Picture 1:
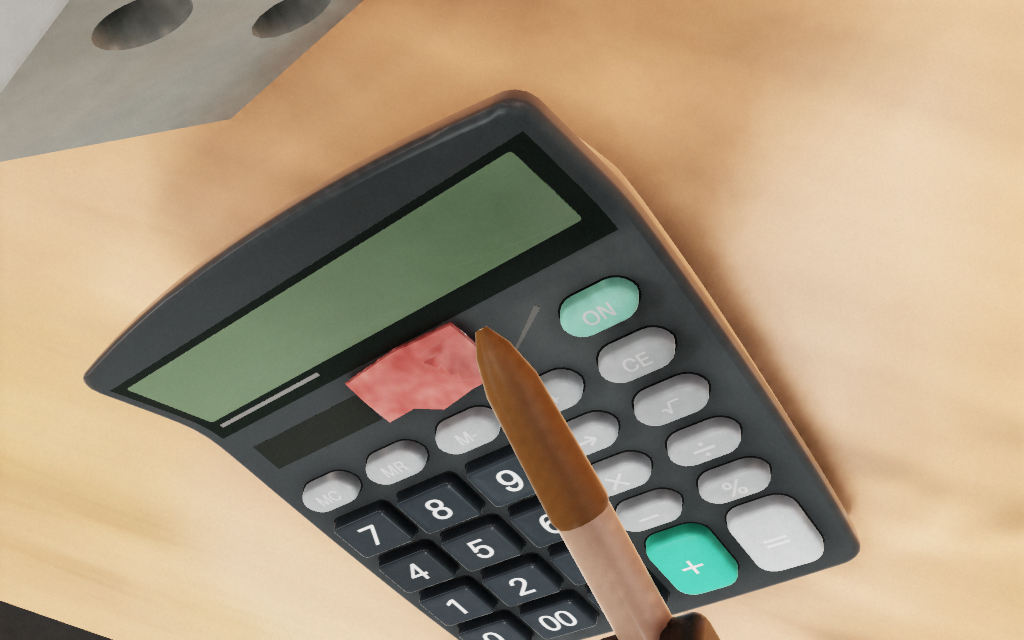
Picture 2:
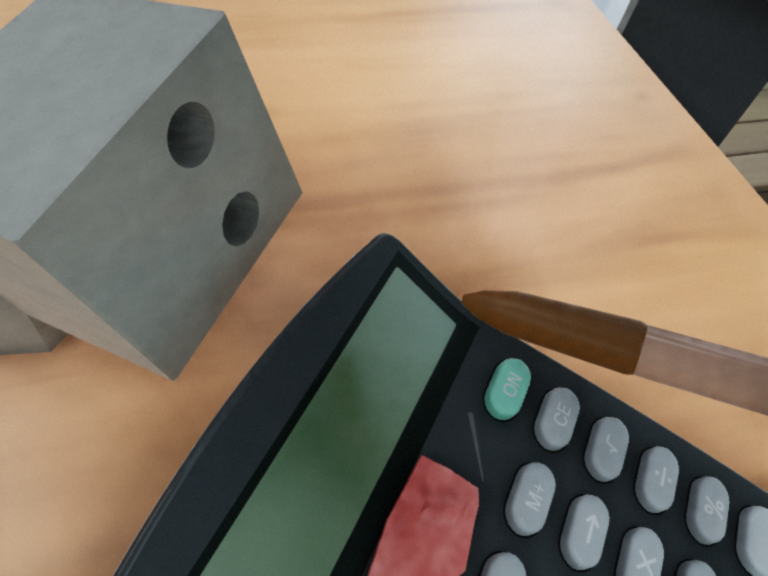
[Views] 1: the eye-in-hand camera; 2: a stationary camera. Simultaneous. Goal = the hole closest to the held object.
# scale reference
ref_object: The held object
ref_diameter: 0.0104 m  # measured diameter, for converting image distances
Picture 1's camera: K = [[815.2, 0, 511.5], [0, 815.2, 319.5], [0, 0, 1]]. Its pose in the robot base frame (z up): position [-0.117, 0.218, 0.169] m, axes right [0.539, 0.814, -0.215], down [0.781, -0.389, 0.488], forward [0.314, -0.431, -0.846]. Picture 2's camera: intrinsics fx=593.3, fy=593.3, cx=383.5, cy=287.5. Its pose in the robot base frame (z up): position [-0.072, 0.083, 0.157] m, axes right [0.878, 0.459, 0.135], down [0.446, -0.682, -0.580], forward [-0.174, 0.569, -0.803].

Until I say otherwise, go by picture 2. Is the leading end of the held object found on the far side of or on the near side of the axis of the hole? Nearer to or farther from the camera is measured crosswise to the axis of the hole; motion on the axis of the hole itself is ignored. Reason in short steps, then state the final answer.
Picture 2: leading end at (463, 298), hole at (241, 219)
Picture 1: leading end at (480, 329), hole at (292, 14)
Let g be the gap along the axis, d the offset away from picture 2's camera, and s the offset downward in picture 2
s ≈ 2.4 mm
In picture 2 it looks 46.2 mm out along the axis: 0.8 g + 0.6 d - 0.01 s = 46.2
In picture 1 it looks 2.8 mm across the axis (right is positive): 0.93 d - 0.36 s = 2.8
Solving: g = 54.8 mm, d = 3.9 mm
Answer: far side
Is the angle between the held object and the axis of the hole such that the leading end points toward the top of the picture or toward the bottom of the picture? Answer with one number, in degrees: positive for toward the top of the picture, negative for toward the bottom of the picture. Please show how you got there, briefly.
Leading end at (463, 298)
50 mm back along its center line: (736, 378)
If it were straight, that would be at (735, 383)
The difference has a component of 5.6 px toward the top of the picture
At about 5.82 px/mm, that's 5.6 / 5.82 = 1.0 mm
Its back end leans asin(1.0 / 50) = 1° that way, so its leading end points toward the bottom of the picture
Answer: -1
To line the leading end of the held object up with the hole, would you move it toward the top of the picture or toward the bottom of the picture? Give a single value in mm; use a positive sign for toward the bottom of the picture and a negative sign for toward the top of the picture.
-2.4
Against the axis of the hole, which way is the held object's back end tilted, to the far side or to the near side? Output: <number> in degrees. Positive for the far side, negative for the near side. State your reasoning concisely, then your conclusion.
Leading end at (463, 298)
50 mm back along its center line: (736, 378)
If it were straight, that would be at (735, 383)
The difference has a component of 0.3 px to the far side
At about 1.14 px/mm, that's 0.3 / 1.14 = 0.3 mm
Its back end leans asin(0.3 / 50) = 0° that way
Answer: 0
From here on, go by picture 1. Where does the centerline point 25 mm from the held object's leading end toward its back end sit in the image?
(555, 465)
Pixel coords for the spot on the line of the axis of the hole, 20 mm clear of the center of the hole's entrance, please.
(357, 136)
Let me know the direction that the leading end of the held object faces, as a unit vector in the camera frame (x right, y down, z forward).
[-0.48, -0.88, -0.07]
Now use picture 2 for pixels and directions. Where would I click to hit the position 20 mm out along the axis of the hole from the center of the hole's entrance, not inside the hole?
(314, 241)
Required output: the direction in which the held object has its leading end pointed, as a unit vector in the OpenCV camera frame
[-0.89, -0.27, 0.37]
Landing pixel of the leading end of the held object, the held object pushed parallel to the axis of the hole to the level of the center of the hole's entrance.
(248, 232)
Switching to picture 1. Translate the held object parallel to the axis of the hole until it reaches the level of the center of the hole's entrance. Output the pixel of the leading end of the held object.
(312, 14)
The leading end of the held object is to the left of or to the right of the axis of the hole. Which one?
right
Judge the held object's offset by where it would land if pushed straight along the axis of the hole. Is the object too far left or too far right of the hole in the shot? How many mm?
Right, 2.7 mm
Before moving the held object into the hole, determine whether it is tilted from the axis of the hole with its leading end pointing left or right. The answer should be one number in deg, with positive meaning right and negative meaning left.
-1
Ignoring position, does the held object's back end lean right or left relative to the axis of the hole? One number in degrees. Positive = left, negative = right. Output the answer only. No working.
-1
